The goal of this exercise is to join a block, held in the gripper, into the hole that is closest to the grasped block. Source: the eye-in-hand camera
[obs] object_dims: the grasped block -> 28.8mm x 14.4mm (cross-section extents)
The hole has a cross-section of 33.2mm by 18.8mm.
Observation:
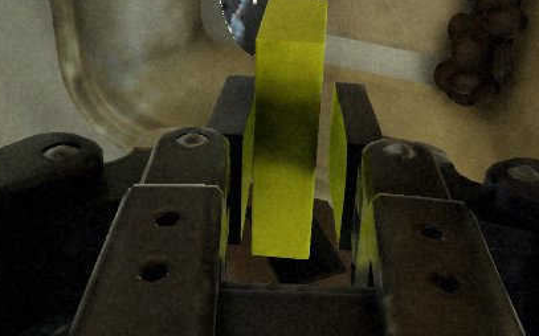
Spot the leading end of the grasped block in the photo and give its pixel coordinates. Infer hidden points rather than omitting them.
(284, 219)
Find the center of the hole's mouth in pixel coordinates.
(292, 238)
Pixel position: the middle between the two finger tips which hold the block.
(292, 120)
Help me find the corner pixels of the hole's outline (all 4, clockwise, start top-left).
(246, 211), (300, 198), (343, 268), (283, 286)
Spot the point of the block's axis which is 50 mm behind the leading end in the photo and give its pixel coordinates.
(293, 50)
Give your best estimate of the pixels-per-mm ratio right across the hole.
3.3
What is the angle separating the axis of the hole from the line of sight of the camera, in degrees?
47°
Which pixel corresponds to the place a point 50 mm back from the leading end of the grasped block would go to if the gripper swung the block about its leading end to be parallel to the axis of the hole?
(292, 52)
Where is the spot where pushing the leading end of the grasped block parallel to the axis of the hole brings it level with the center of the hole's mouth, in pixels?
(282, 274)
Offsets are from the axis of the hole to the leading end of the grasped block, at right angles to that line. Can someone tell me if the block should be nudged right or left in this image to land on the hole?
It should be nudged right.
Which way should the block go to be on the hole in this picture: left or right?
right
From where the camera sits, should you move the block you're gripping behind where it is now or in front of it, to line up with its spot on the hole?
Behind
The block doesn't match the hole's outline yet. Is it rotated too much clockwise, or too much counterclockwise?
It's rotated too much clockwise.
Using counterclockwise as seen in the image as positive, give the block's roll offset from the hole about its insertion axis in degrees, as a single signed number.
-26
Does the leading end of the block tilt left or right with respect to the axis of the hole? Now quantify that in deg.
0°
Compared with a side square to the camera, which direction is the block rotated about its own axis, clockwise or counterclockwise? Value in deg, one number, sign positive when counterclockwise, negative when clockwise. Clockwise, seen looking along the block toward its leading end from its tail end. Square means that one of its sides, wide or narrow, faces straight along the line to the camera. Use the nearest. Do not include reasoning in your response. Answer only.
-3
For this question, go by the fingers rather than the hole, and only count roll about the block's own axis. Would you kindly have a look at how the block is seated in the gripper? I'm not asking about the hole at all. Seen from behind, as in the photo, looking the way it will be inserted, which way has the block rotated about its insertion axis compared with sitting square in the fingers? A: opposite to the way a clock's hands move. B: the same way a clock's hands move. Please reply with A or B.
B
